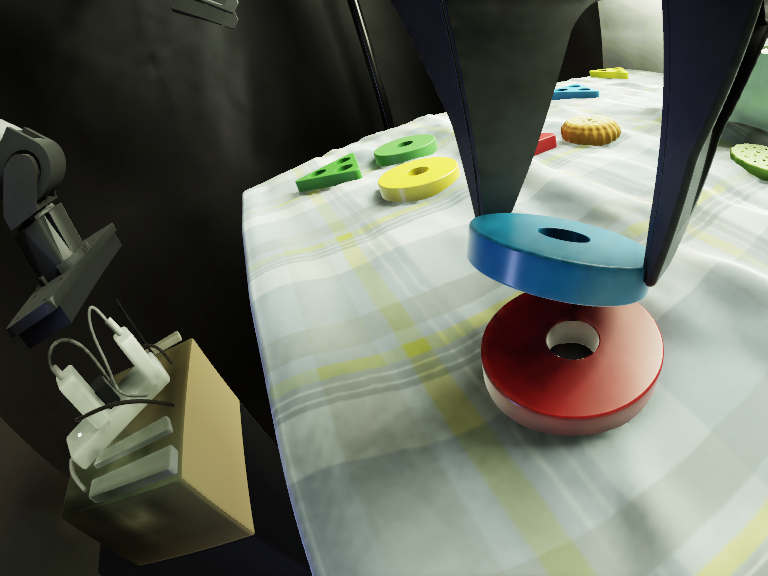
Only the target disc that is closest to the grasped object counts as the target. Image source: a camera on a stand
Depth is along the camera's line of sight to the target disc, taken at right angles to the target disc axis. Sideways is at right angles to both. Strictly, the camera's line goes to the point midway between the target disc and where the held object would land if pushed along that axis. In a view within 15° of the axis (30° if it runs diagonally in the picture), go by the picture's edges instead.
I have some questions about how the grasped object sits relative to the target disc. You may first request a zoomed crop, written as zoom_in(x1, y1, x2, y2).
zoom_in(400, 200, 740, 540)
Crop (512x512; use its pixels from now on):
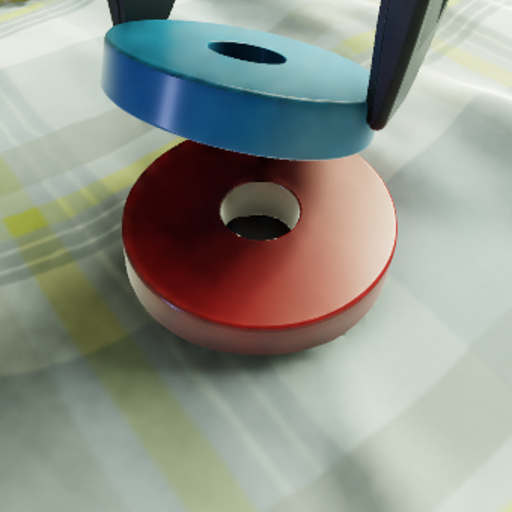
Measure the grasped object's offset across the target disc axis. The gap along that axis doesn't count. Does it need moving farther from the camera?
No.
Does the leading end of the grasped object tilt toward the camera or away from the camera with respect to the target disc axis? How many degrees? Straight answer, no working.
Toward, 18°
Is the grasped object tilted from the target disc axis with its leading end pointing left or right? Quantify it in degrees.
Left, 12°
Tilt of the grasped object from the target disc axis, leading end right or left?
Left
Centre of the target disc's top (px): (260, 209)
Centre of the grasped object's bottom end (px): (237, 101)
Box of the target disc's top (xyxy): [120, 121, 396, 330]
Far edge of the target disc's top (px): (259, 121)
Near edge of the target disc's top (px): (254, 331)
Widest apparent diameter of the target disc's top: 277 px
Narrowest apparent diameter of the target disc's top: 208 px
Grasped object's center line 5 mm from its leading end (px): (243, 71)
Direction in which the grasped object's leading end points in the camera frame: [-0.04, 0.92, 0.38]
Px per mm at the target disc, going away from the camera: 4.5
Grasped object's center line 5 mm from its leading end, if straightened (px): (236, 74)
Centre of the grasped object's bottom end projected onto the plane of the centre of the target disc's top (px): (239, 162)
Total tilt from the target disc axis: 22°
